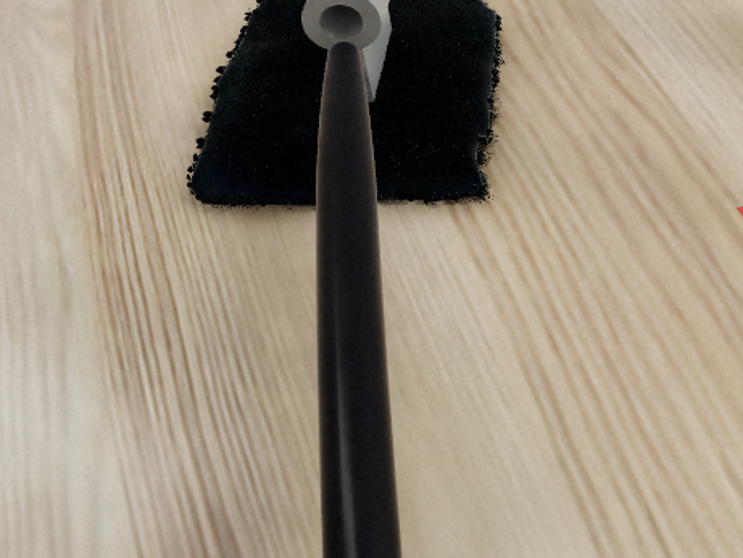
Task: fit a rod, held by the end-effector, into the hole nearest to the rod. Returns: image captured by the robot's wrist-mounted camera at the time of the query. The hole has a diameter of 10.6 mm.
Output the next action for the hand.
Tilt the rod's tail end 9 degrees to the left and 6 degrees further from the camera, pivoting on its leading end. Move the rod 3 mm to the left and 2 mm nearer to the camera. Then push it straight in.
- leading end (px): [343, 49]
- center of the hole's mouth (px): [341, 22]
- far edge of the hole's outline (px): [335, 38]
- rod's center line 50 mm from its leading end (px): [345, 179]
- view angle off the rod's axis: 32 degrees
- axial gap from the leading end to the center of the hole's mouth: 9 mm
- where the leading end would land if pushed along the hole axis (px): [349, 30]
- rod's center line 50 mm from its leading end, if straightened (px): [301, 191]
